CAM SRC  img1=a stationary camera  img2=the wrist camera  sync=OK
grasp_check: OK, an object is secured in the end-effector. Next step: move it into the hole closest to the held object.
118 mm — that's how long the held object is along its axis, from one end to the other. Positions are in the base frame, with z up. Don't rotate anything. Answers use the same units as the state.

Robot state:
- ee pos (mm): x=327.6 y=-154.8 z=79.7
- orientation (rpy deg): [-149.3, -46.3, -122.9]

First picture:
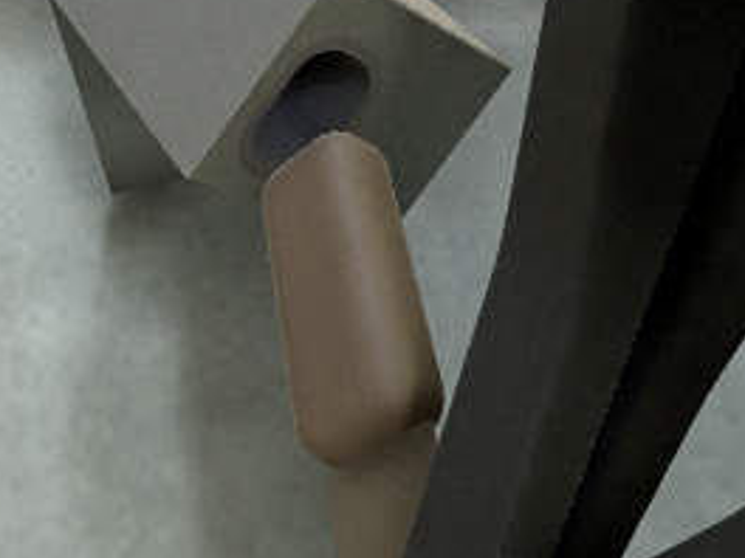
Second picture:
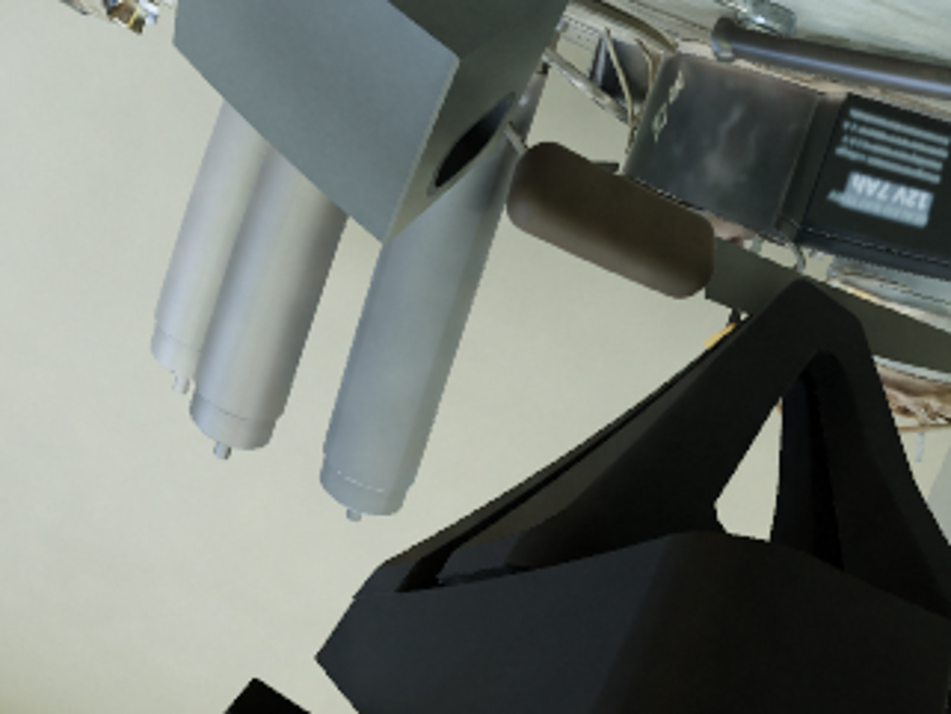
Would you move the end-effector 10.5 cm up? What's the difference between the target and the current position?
x=0.0 y=0.0 z=105.0
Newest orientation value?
[-149.3, -46.3, -122.9]
